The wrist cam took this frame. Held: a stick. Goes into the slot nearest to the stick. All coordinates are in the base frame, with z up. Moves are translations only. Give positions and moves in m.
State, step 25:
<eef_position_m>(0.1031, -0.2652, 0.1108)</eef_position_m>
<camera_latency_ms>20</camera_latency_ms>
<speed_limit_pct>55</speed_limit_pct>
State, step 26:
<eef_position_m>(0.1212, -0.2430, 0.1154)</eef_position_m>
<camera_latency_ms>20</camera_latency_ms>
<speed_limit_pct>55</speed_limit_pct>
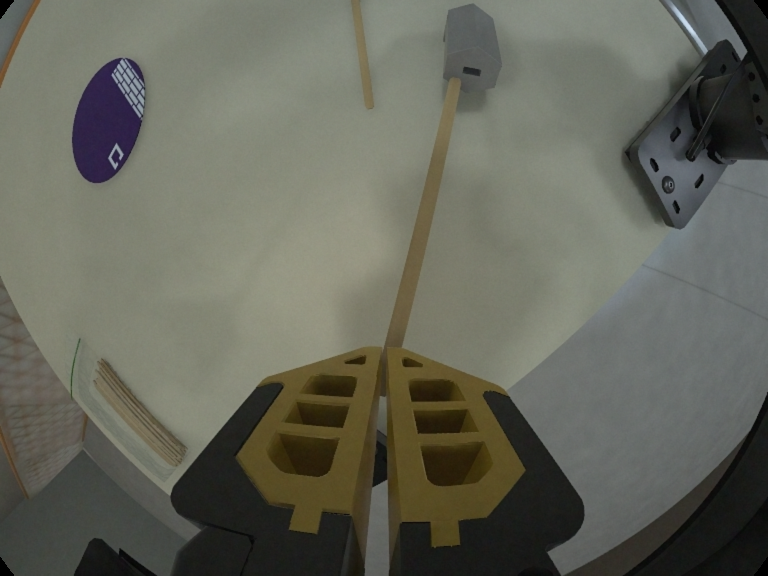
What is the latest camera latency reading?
20 ms

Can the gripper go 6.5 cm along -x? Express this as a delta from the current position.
(-0.0650, 0.0000, 0.0000)

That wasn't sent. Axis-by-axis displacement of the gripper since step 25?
(0.0181, 0.0222, 0.0046)
